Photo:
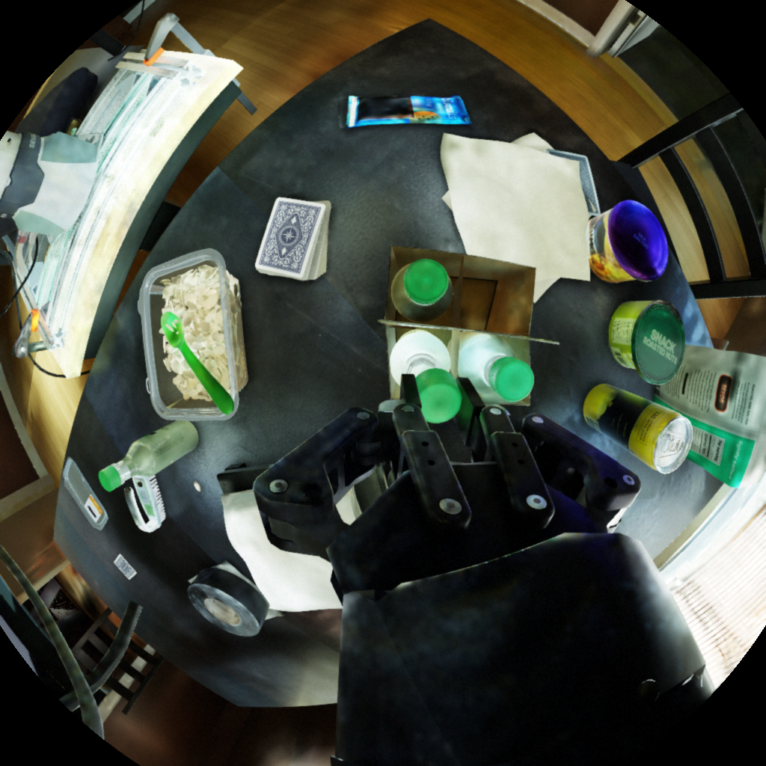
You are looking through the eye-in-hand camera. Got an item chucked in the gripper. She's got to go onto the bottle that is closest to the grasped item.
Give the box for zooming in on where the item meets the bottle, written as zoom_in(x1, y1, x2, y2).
zoom_in(370, 330, 480, 440)
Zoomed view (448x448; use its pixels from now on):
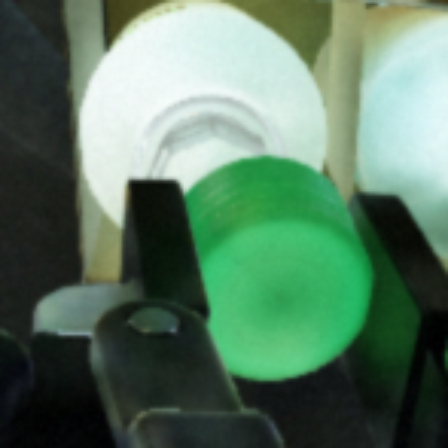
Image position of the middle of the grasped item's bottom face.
[257, 235]
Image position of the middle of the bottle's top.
[215, 199]
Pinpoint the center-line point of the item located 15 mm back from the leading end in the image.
[275, 290]
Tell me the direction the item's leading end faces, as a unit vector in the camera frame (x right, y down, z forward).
[-0.01, -0.44, 0.90]
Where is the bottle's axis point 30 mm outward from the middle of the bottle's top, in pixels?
[224, 246]
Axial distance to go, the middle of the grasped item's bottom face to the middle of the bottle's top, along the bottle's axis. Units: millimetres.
Can't tell exactly from nearly end-on: probably 0 to 16 mm. A side view would settle it.
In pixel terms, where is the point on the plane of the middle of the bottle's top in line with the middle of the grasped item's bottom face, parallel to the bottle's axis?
[254, 226]
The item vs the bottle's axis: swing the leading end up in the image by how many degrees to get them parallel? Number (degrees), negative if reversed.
-15.0
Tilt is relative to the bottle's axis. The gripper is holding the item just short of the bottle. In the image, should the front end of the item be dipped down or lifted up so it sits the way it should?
down
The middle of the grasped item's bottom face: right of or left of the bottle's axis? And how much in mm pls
Right, 5.6 mm
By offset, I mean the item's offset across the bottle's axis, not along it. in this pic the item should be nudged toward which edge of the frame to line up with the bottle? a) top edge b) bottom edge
a
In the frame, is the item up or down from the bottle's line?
It's down from the line in the frame.
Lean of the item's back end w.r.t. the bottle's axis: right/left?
Right
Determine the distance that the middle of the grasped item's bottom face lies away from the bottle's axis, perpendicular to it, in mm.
6.8 mm
